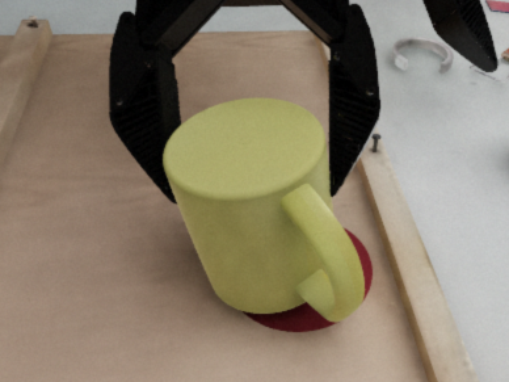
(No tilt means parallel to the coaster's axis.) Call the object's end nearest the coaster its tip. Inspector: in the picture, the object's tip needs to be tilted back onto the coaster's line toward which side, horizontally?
Left

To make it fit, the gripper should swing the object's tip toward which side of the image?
Left

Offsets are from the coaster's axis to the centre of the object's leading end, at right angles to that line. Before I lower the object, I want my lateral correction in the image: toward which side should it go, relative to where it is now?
The right.

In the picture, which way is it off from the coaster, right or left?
left

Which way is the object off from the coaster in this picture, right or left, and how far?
Left, 16.8 mm
